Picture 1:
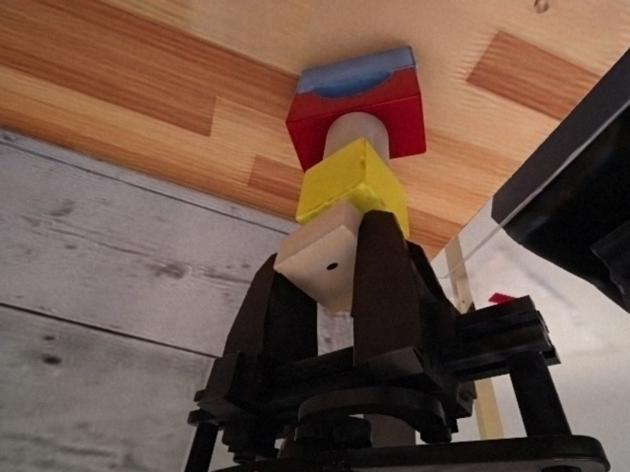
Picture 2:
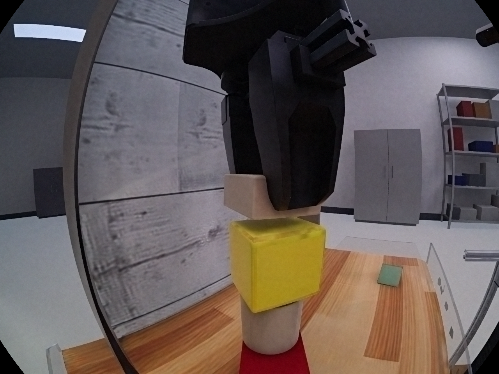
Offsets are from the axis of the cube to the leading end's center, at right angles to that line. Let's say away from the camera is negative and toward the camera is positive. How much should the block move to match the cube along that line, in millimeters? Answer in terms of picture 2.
+4.1 mm
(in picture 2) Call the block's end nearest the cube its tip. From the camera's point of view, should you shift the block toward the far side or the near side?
The near side
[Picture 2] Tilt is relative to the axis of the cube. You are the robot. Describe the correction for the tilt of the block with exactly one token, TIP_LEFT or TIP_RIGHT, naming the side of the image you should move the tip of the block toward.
TIP_RIGHT
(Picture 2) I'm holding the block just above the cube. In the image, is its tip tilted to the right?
No
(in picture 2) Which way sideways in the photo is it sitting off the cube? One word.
left
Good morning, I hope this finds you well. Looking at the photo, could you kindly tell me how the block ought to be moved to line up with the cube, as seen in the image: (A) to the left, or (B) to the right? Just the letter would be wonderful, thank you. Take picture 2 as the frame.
B
